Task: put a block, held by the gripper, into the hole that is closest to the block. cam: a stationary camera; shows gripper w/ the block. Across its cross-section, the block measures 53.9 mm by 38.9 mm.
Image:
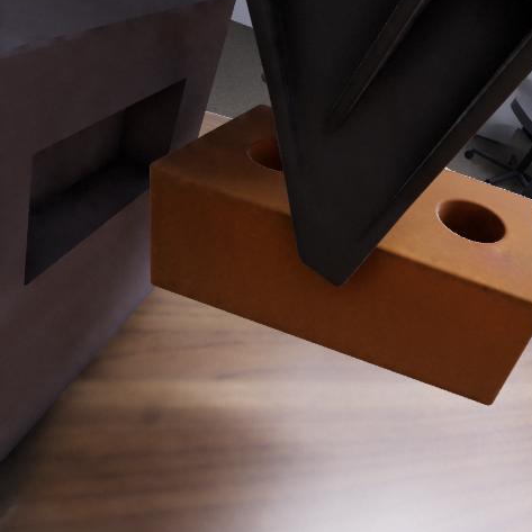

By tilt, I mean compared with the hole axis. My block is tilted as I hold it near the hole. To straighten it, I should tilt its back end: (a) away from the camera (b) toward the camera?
a

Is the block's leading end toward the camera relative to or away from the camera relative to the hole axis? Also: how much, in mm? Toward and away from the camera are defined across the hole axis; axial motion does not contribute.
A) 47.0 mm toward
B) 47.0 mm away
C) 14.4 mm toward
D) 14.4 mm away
D

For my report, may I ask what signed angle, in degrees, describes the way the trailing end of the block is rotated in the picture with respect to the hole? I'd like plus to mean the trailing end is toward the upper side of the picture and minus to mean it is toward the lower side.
+4°

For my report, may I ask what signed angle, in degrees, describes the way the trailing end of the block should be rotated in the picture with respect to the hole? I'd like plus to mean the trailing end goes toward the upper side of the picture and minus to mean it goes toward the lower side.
-4°

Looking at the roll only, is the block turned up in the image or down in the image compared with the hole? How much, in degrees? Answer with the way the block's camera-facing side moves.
Up, 1°

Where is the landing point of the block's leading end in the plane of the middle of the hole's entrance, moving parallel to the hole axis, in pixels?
(149, 156)

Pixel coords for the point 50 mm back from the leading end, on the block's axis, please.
(361, 237)

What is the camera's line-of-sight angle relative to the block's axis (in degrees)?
64°

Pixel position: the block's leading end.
(210, 183)

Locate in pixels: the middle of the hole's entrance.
(115, 169)

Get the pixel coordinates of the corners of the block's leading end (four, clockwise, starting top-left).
(145, 164), (260, 102), (249, 195), (146, 284)
